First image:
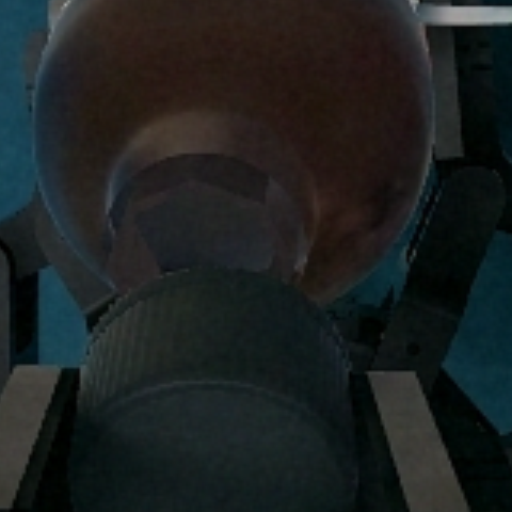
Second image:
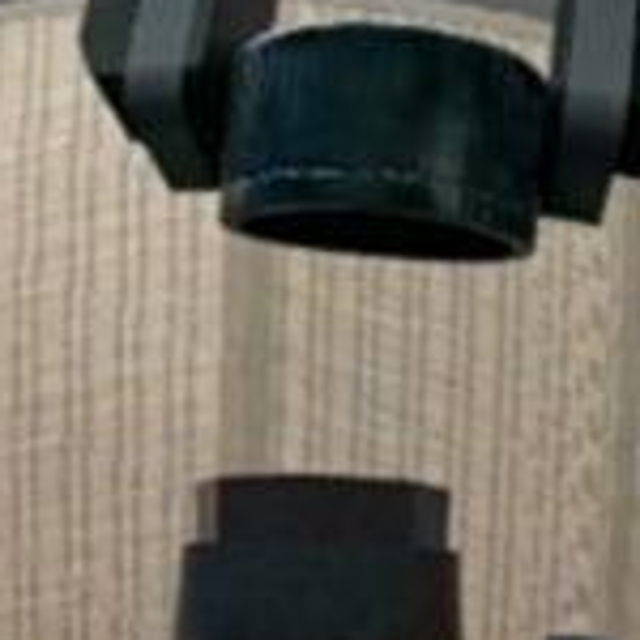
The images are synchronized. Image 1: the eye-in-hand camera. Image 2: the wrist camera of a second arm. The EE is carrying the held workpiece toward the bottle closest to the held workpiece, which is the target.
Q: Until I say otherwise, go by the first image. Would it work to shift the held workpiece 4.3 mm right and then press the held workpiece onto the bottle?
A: Not yet. That move goes the wrong way. Swing the held workpiece's tail end 5° left and 6° toward the camera, pivoting on its leading end. Shift the held workpiece 4.3 mm left. Then push it straight on.

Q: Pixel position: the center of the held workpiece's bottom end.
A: (216, 377)

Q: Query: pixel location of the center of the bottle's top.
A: (200, 267)

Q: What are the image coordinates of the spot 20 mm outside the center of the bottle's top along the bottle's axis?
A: (183, 344)

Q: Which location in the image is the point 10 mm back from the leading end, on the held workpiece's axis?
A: (214, 435)

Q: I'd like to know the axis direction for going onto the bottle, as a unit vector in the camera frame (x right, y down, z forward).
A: [0.08, -0.35, 0.93]

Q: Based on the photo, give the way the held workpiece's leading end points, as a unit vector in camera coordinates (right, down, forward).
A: [0.02, -0.46, 0.89]

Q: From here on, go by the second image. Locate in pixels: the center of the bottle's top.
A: (324, 482)

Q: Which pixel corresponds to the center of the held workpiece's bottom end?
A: (376, 236)

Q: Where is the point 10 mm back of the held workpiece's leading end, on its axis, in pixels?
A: (385, 144)

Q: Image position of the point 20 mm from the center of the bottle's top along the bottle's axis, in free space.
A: (330, 290)

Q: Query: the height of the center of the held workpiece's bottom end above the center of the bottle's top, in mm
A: 25.6 mm

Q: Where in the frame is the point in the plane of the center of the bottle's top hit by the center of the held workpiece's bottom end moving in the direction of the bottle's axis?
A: (367, 483)

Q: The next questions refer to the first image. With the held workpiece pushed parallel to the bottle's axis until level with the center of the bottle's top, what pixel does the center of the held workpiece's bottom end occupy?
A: (233, 273)

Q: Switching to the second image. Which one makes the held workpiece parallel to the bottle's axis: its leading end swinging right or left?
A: Right
